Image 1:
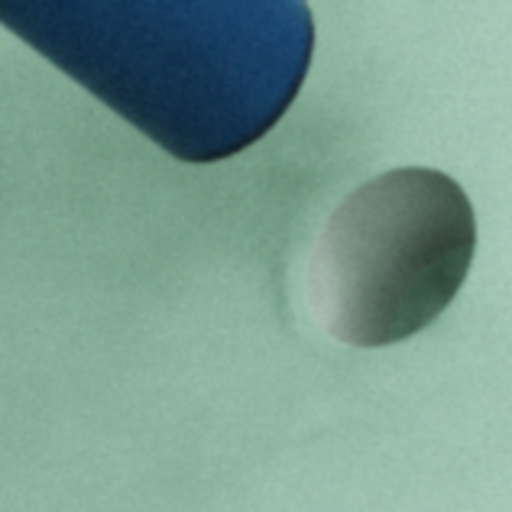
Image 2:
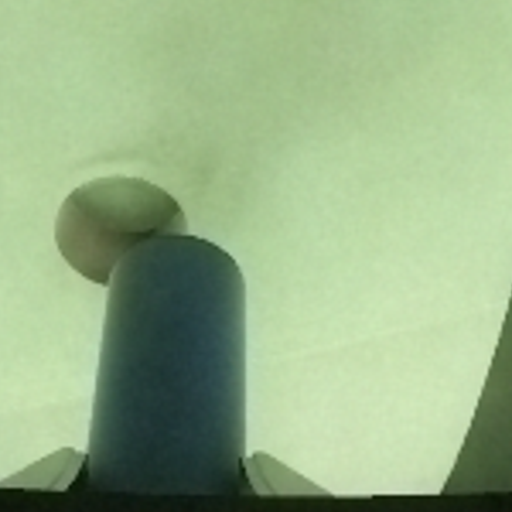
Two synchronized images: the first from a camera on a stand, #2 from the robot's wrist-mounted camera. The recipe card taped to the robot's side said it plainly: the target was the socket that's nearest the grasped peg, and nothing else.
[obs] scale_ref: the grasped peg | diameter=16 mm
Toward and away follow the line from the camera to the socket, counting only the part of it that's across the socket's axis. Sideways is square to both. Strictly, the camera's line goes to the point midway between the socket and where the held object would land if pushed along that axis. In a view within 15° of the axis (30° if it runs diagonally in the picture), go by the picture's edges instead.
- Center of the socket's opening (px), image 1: (387, 255)
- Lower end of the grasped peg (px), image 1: (232, 73)
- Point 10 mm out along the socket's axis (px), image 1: (320, 195)
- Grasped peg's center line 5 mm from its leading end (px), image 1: (188, 33)
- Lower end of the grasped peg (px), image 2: (177, 289)
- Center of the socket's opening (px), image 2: (121, 233)
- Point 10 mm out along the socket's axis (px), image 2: (115, 276)
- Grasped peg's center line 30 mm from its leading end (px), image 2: (167, 448)
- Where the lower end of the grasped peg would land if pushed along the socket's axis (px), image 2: (182, 213)
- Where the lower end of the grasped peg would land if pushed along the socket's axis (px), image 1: (356, 188)
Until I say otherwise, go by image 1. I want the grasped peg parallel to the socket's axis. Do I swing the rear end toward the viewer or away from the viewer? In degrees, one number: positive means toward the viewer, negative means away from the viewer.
0.7
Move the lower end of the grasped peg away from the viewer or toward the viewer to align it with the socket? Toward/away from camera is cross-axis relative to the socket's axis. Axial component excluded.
Toward
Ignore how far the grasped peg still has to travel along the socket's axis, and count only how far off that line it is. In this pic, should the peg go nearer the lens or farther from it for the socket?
Nearer
